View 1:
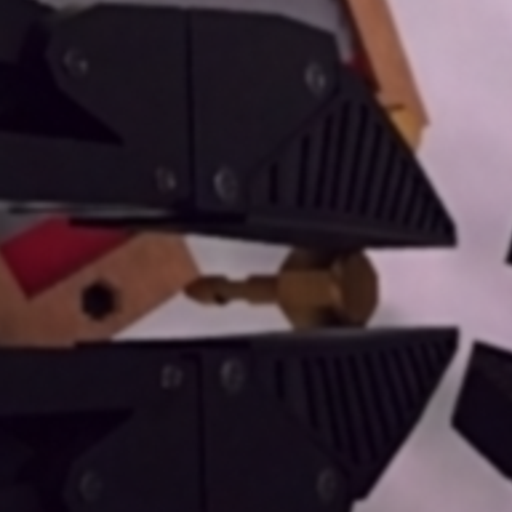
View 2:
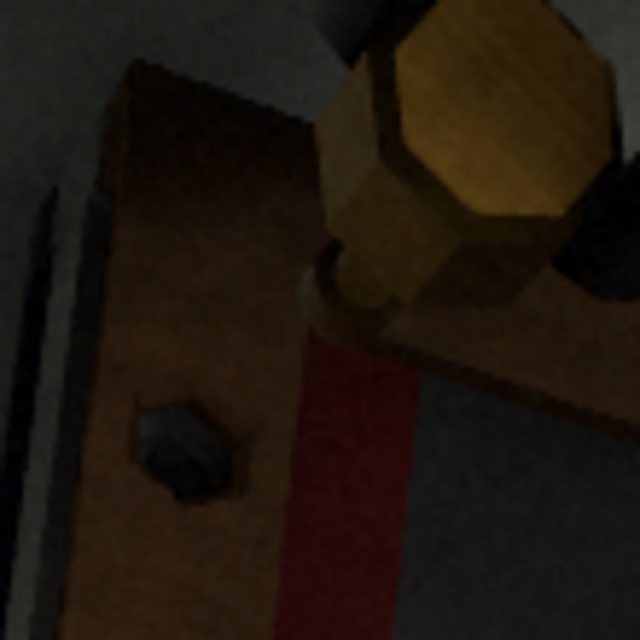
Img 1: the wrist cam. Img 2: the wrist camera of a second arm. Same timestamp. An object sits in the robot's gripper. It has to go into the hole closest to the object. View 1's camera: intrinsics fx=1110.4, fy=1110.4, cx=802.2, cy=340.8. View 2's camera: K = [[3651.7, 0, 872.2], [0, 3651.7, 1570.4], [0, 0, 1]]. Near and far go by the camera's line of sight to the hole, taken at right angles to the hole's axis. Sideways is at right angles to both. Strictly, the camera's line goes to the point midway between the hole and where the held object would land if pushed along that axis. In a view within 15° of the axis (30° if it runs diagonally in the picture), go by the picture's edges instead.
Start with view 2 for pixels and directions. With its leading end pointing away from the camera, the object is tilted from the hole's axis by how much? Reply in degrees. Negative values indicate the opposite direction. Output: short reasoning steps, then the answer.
Leading end at (327, 322)
30 mm back along its center line: (469, 147)
If it were straight, that would be at (510, 99)
The difference has a component of 59.9 px toward the camera
At about 13.79 px/mm, that's 59.9 / 13.79 = 4.3 mm
Its back end leans asin(4.3 / 30) = 8° that way, so its leading end points away from the camera
So: 8
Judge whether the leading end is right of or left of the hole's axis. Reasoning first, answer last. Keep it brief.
Leading end at (327, 322), hole at (190, 442)
Gap along the axis ≈ 22.3 mm
Pushed straight in, it lands at (214, 459)
Its miss has a component of 29.4 px right
Scale that way ≈ 14.81 px/mm
Offset = 29.4 / 14.81 = 2.0 mm
So: Right
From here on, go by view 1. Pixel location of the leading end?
(186, 291)
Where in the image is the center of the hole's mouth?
(101, 302)
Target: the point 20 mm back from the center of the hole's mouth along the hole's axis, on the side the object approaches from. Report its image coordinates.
(179, 301)
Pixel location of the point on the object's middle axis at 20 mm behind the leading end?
(280, 289)
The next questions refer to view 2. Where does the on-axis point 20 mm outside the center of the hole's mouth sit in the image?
(289, 319)
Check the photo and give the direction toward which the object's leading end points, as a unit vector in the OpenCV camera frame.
[-0.41, 0.03, 0.91]
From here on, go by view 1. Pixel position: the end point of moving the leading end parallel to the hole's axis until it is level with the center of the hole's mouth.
(100, 292)
